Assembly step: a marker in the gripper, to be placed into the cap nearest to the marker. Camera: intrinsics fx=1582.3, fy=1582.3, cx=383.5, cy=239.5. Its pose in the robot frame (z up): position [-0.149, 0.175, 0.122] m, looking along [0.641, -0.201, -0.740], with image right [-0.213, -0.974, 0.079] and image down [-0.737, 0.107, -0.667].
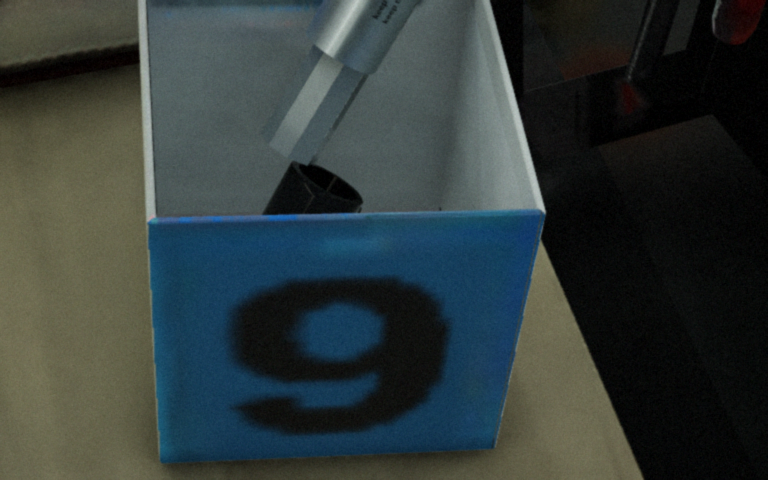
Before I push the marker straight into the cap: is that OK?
No. Tilt the marker's rear end 2° away from the viewer, pivoting on its leading end. Shift the marker 14 mm to the right and 8 mm away from the viewer. Then push it straight in.

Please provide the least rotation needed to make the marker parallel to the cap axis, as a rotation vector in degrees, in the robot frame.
[0, 2, 1]

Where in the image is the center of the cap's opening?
[327, 181]

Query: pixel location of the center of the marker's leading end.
[288, 147]

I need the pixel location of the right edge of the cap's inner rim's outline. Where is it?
[356, 198]

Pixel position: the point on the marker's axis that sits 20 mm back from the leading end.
[326, 84]

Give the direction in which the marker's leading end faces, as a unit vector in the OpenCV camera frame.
[-0.51, 0.80, 0.31]

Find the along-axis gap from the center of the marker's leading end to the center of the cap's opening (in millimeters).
5

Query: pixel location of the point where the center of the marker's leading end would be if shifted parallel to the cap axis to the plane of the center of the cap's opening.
[279, 162]

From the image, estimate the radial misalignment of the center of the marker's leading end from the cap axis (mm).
16
